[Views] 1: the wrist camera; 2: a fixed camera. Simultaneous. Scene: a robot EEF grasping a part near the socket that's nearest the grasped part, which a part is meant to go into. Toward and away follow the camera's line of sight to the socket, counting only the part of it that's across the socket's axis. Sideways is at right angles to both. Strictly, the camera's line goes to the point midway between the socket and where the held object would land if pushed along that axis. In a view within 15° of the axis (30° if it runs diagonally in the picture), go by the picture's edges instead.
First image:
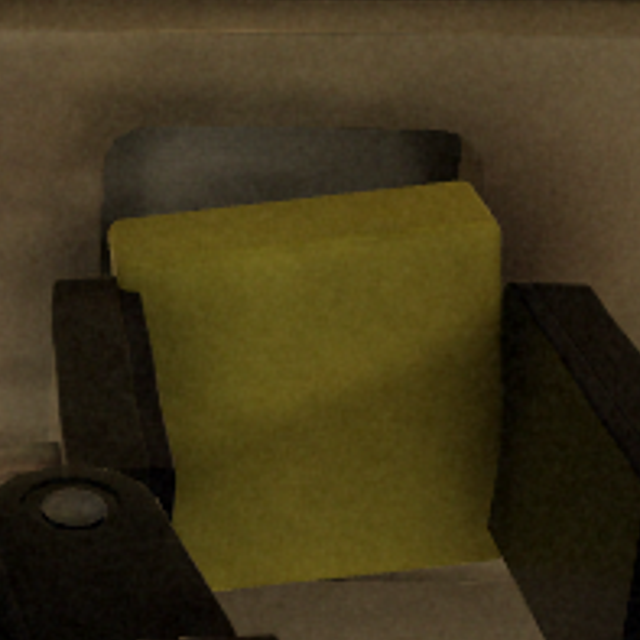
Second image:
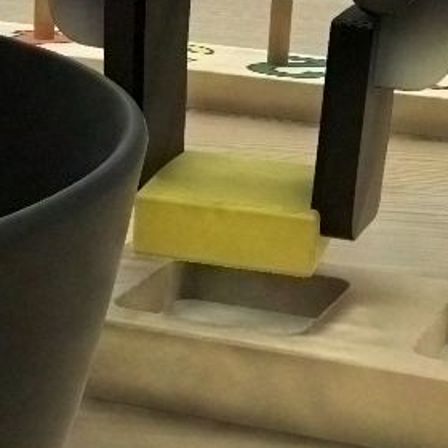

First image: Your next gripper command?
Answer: Swing the part's rear end 3 deg closer to the camera, pivoting on its leading end. Twist it 7 deg clockwise, as seen from its rear end. Then push it straight in.

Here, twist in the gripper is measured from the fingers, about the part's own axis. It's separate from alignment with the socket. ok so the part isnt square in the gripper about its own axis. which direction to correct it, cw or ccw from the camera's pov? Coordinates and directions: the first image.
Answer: cw

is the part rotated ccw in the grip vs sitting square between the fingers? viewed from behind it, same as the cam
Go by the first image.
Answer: yes

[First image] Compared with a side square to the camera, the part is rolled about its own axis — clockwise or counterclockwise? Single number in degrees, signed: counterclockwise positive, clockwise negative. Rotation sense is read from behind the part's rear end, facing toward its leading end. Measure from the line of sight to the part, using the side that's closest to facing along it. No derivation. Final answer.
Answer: -16

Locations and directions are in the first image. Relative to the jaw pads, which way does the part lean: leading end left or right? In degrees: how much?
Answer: 0 deg
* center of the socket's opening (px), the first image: x=282, y=320
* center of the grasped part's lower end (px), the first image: x=297, y=363
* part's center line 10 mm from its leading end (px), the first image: x=317, y=415
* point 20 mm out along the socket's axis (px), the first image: x=314, y=410
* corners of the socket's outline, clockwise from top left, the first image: x=104, y=124, x=488, y=130, x=448, y=504, x=89, y=498
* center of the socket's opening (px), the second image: x=235, y=292
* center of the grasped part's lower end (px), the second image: x=239, y=240
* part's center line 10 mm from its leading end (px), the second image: x=243, y=184
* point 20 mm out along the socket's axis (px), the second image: x=243, y=179
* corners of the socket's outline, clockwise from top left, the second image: x=105, y=304, x=182, y=253, x=356, y=280, x=297, y=336
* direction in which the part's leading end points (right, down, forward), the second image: [-0.07, 0.93, 0.37]
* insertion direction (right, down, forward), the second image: [-0.06, 0.94, 0.32]
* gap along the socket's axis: 9.4 mm
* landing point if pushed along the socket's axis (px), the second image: x=235, y=292
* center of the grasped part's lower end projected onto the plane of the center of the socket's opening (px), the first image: x=283, y=324

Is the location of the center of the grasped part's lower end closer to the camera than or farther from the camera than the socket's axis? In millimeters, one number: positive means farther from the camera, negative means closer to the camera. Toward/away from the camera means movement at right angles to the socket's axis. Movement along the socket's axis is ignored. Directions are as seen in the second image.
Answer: -0.3

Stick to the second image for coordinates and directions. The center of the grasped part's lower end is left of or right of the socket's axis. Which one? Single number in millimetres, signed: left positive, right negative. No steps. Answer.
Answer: 0.0
